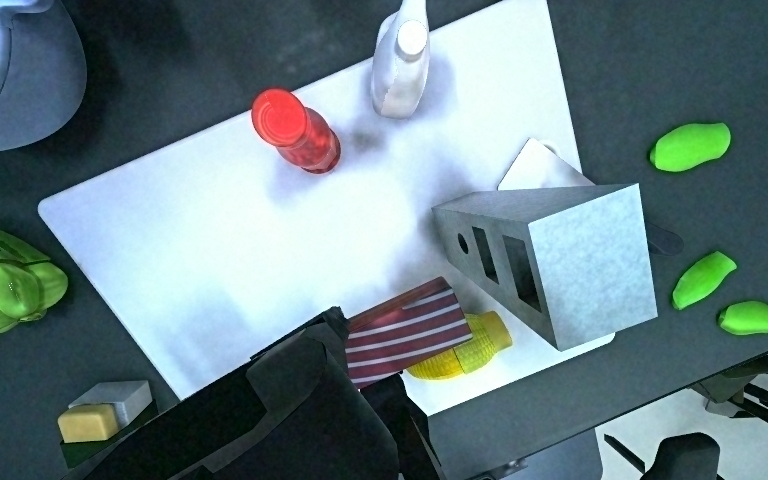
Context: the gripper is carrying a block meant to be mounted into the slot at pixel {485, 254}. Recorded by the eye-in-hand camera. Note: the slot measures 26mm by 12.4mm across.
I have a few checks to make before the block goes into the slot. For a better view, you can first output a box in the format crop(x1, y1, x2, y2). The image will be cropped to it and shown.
crop(260, 90, 580, 410)
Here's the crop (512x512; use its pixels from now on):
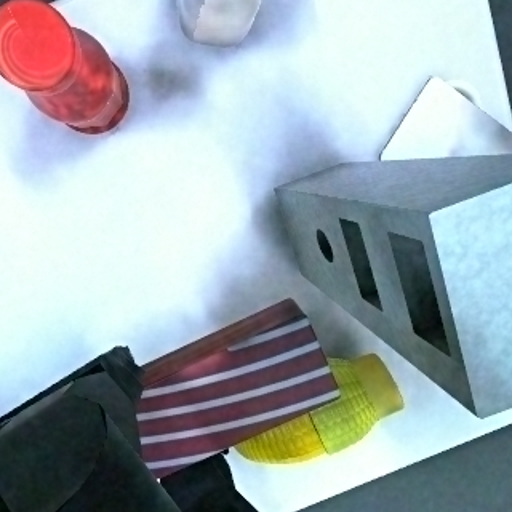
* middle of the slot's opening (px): [360, 263]
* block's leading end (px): [317, 345]
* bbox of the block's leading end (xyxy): [292, 295, 344, 398]
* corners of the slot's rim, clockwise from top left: [338, 217], [358, 223], [383, 312], [361, 297]
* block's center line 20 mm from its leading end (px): [245, 377]
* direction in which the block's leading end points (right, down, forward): [0.90, -0.43, -0.05]
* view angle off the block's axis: 84°
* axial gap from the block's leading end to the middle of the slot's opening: 2.11 cm
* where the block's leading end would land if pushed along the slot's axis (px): [396, 316]
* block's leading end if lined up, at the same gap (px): [289, 289]

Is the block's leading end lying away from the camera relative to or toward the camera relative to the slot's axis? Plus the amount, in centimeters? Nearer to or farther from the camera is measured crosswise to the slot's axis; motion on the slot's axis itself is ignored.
0.64 cm toward

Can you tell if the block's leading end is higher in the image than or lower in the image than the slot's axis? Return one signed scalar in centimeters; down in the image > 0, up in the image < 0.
+1.58

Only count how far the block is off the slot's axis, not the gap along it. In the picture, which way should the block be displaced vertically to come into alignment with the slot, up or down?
Up

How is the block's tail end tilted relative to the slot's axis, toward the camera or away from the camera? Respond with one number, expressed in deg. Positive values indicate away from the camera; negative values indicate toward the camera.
+4

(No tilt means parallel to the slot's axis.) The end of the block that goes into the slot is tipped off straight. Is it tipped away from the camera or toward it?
toward

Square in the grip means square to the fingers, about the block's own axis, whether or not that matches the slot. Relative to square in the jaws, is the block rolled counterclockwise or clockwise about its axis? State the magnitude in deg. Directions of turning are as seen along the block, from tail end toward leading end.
0°

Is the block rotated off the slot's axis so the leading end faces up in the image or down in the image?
up

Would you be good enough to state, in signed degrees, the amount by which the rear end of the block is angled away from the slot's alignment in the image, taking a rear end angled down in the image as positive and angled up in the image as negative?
+4°

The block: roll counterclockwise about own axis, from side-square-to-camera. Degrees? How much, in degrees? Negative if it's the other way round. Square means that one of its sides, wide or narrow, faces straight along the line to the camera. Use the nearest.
-33
